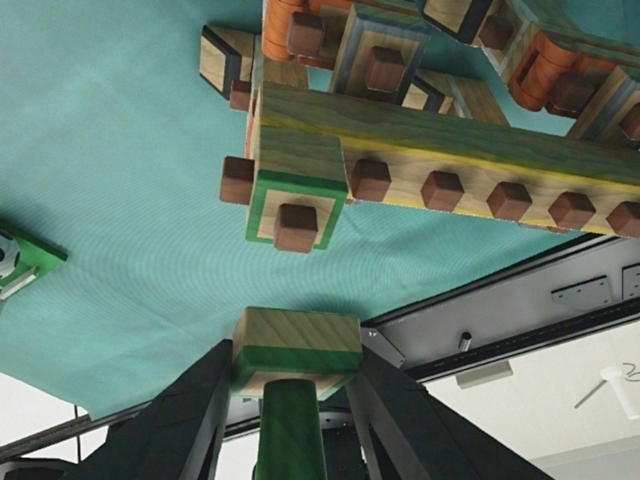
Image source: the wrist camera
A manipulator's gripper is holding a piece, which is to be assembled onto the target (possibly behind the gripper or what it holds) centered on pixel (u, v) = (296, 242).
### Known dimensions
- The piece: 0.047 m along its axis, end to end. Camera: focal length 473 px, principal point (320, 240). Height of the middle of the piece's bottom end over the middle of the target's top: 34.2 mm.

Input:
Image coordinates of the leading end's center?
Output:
(289, 330)

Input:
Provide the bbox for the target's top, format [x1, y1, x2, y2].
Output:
[274, 226, 318, 256]

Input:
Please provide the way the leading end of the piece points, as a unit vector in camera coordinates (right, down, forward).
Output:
[-0.05, -0.85, 0.52]

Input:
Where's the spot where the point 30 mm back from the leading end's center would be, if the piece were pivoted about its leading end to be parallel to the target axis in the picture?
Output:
(291, 435)

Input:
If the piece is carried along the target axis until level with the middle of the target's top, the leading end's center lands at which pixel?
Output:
(286, 242)

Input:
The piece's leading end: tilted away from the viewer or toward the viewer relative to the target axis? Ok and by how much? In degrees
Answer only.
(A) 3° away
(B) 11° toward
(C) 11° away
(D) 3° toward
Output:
B

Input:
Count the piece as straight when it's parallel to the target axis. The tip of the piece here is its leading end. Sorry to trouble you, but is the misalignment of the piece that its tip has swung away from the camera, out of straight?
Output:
No

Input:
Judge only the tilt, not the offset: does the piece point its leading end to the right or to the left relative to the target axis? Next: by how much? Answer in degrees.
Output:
right, 1°

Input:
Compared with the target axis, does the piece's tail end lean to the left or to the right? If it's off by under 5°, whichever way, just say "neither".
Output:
neither

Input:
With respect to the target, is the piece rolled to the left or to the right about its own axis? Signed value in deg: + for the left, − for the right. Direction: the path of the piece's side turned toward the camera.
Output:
-4

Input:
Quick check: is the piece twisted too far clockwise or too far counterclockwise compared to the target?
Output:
clockwise

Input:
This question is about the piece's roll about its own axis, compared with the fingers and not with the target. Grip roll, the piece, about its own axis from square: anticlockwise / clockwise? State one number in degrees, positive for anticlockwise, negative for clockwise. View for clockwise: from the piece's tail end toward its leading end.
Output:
-13

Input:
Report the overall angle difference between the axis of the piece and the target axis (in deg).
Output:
11°

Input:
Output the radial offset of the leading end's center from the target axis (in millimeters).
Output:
3 mm
